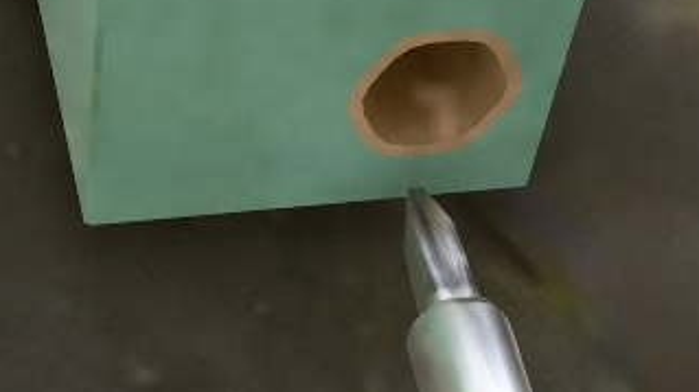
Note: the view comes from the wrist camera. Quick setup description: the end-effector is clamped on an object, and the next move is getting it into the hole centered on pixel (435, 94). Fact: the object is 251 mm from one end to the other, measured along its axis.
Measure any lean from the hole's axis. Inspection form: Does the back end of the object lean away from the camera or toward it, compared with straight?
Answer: The back end leans 4° toward the camera.

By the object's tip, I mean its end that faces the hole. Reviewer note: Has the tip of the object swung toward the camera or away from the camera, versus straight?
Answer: The tip has swung 4° away from the camera.

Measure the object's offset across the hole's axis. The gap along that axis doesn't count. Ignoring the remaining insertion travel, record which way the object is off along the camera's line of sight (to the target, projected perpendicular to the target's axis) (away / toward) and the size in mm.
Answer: Away, 9.4 mm

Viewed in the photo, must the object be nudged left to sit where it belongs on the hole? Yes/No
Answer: No

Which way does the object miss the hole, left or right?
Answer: left
